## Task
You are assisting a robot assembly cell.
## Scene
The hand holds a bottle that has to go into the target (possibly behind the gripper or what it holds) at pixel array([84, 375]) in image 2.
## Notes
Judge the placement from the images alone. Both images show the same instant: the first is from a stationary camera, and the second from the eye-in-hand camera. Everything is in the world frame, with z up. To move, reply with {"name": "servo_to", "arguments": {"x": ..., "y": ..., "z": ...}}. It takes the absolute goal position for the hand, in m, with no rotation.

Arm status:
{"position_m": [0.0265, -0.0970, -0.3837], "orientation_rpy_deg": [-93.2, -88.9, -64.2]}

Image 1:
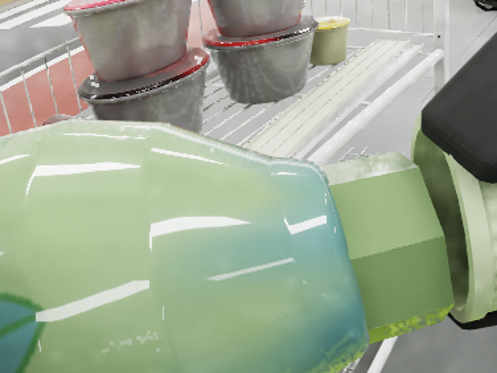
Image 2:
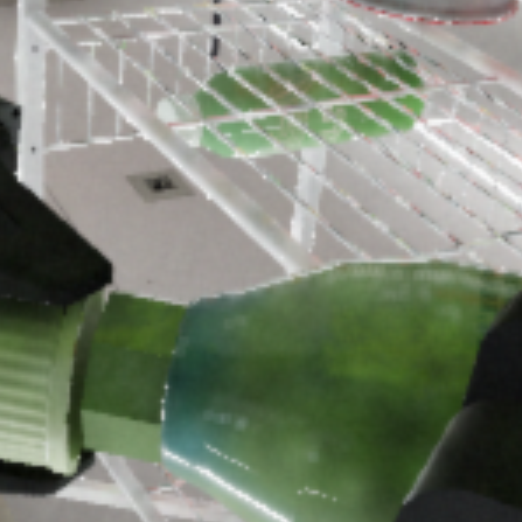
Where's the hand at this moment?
[0.0265, -0.0970, -0.3837]

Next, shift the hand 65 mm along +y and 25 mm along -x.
{"name": "servo_to", "arguments": {"x": 0.0015, "y": -0.0320, "z": -0.3837}}
